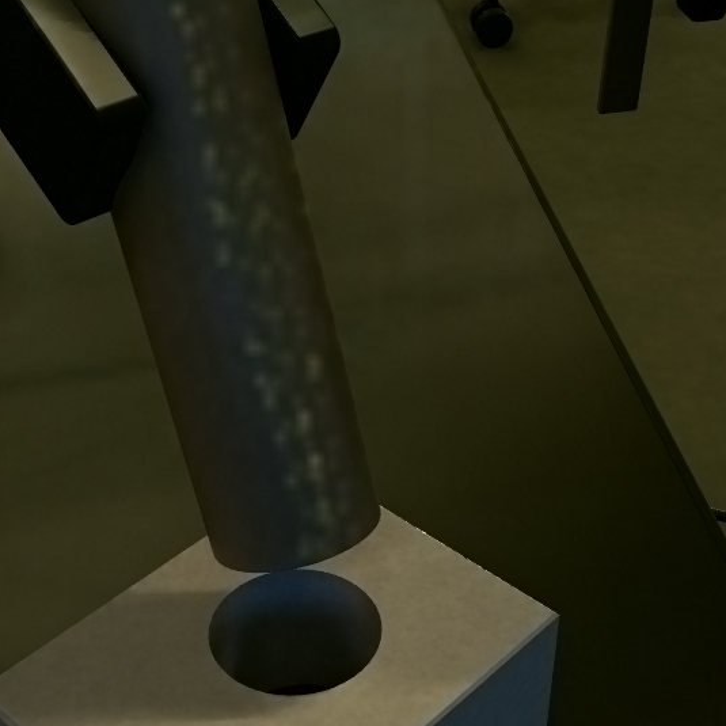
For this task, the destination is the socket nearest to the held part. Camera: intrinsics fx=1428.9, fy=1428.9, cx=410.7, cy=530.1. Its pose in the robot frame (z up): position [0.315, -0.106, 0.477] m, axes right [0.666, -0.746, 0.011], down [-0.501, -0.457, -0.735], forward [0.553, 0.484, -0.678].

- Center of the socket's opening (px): [295, 629]
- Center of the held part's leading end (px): [297, 531]
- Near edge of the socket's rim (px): [299, 695]
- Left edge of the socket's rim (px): [208, 635]
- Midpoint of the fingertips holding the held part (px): [207, 135]
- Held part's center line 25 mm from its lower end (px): [252, 367]
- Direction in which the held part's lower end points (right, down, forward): [0.21, 0.88, 0.42]
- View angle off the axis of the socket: 43°

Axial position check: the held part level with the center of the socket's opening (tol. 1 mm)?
No
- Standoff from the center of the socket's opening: 18.5 mm
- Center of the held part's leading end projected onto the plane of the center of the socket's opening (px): [302, 621]
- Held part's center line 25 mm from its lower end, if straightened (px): [288, 390]

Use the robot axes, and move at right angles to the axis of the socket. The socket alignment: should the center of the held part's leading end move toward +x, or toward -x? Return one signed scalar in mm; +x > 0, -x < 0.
-1.9

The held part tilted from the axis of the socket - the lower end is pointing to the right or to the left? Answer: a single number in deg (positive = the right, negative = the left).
11

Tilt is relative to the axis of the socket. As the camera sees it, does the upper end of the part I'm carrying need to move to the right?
Yes

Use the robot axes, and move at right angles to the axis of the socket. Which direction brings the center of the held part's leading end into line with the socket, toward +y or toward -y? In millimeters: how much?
-y, 0.3 mm

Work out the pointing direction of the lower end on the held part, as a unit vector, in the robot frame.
[-0.07, -0.36, -0.93]

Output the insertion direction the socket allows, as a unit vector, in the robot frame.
[0.00, 0.00, -1.00]

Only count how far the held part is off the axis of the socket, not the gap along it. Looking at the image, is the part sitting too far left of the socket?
No

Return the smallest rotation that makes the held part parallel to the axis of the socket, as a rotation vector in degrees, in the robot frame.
[21, -4, 0]

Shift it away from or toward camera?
Toward

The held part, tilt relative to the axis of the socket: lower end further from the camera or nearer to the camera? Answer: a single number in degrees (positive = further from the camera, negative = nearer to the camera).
-19
